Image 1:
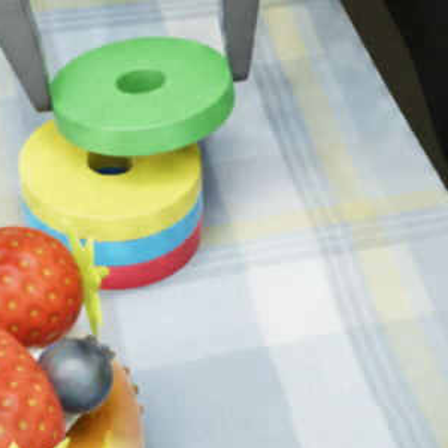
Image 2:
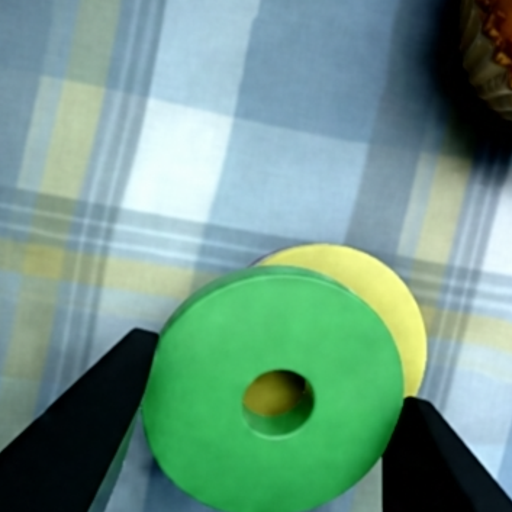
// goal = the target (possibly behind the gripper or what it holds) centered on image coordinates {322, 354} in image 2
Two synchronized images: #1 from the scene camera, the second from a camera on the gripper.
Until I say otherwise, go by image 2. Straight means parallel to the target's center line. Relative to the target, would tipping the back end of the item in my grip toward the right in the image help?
No
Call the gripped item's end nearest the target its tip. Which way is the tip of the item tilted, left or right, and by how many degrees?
Left, 4 degrees
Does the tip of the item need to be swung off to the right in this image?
Yes.
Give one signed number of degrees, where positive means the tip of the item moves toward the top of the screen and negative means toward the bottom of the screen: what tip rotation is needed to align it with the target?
-9
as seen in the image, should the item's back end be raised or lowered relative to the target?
it should be raised.
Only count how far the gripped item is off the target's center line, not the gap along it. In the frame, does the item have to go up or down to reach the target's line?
It has to go up in the frame.
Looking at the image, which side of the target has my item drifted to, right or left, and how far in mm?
Left, 10.8 mm
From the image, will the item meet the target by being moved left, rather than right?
No
